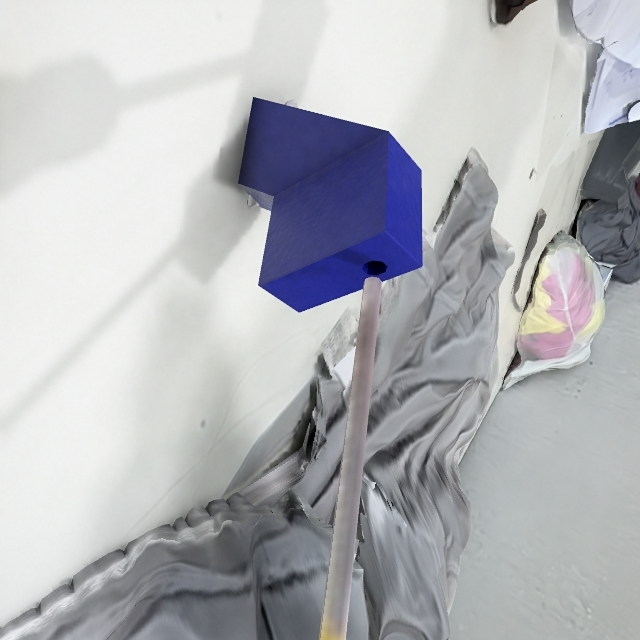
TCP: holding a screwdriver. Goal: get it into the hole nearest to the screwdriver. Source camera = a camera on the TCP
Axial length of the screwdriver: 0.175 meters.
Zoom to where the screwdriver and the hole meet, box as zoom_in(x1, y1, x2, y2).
zoom_in(320, 240, 490, 410)
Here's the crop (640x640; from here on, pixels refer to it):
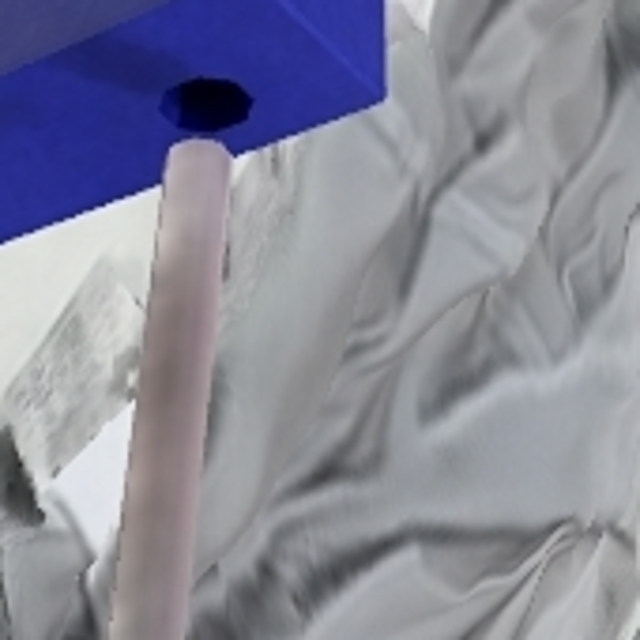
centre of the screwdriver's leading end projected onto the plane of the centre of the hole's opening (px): (202, 86)

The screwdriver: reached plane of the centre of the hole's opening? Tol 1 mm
no

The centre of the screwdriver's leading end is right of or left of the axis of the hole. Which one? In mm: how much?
left, 0.3 mm
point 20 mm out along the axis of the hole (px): (194, 348)
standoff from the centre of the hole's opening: 6.3 mm
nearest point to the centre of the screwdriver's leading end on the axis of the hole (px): (202, 178)

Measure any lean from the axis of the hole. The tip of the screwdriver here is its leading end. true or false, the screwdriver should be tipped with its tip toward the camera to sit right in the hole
true

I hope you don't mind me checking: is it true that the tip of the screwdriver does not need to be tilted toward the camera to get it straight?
No

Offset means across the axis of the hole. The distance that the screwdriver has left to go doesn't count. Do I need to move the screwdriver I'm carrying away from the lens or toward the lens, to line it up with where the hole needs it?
I need to move it away from the lens.
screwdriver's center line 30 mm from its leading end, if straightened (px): (180, 561)
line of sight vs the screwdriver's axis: 51 deg
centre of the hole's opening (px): (206, 105)
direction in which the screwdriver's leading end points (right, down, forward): [0.16, -0.81, 0.56]
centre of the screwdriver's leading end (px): (199, 159)

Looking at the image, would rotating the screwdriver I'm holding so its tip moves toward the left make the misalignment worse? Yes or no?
No

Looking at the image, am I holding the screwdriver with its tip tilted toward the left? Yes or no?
No
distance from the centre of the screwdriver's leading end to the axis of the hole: 2.3 mm
